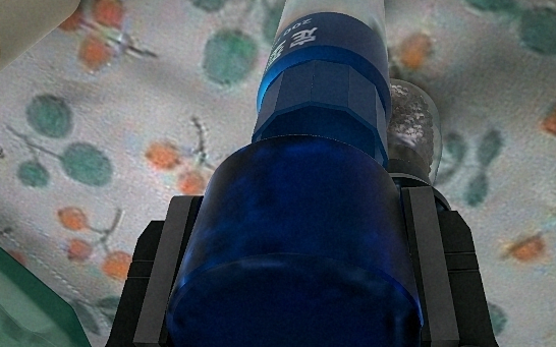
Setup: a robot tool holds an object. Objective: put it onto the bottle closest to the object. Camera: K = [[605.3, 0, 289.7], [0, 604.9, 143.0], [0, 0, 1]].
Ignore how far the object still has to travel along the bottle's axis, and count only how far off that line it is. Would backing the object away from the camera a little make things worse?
No
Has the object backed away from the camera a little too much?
No
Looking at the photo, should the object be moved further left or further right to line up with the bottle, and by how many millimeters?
Further right, 2.5 mm
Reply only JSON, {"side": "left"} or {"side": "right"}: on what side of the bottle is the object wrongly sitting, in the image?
{"side": "left"}
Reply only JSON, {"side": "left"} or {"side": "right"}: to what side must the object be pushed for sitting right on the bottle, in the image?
{"side": "right"}
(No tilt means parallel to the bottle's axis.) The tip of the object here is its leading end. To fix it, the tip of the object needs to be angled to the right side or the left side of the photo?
It needs to be angled to the right side.
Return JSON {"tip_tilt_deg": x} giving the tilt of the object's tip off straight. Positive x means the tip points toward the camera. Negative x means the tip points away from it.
{"tip_tilt_deg": 7}
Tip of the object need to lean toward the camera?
No
